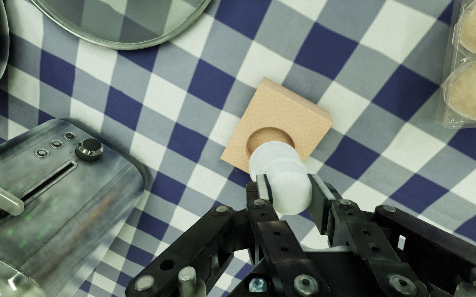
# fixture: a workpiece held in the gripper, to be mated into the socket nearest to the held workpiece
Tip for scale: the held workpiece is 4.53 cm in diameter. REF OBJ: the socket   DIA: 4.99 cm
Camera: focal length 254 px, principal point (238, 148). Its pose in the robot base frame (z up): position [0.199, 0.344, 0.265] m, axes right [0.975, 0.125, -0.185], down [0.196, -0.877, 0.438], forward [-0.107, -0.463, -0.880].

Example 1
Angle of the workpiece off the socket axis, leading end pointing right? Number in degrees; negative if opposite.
-9

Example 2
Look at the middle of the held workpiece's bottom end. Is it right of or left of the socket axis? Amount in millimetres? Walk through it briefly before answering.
Leading end at (274, 166), socket at (269, 149)
Gap along the axis ≈ 37.3 mm
Pushed straight in, it lands at (276, 147)
Its miss has a component of 6.3 px right
Scale that way ≈ 1.0 px/mm
Offset = 6.3 / 1.0 = 6.3 mm
=> 6.3 mm right

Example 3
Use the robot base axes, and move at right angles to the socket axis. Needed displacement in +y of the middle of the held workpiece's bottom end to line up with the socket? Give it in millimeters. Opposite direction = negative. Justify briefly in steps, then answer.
Move right ≈ -6.3 mm, along [1.00, 0.06, 0.00]
Move away from the camera ≈ 3.3 mm, along [0.06, -1.00, 0.00]
y: -6.3 × 0.06 + 3.3 × -1.0 = -3.7 mm
=> -3.7

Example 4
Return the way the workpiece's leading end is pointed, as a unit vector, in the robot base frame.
[-0.14, -0.31, -0.94]

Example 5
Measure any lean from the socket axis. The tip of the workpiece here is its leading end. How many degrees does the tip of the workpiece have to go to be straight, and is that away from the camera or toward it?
17°, toward the camera

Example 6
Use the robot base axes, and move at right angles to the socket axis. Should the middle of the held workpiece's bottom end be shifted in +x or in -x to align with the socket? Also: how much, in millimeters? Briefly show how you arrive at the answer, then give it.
Move right ≈ -6.3 mm, along [1.00, 0.06, 0.00]
Move away from the camera ≈ 3.3 mm, along [0.06, -1.00, 0.00]
x: -6.3 × 1.0 + 3.3 × 0.06 = -6.1 mm
=> 6.1 mm -x

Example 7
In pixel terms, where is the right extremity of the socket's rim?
(294, 153)

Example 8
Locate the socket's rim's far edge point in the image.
(267, 170)

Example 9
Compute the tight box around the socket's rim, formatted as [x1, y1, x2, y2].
[245, 126, 295, 171]

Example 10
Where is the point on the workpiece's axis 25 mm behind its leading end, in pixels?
(278, 174)

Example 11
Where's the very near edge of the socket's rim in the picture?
(273, 127)

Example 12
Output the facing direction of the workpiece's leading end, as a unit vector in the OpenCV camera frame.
[0.00, -0.17, 0.99]

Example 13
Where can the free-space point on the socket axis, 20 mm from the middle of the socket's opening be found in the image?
(268, 159)

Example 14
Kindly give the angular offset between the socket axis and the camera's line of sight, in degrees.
27
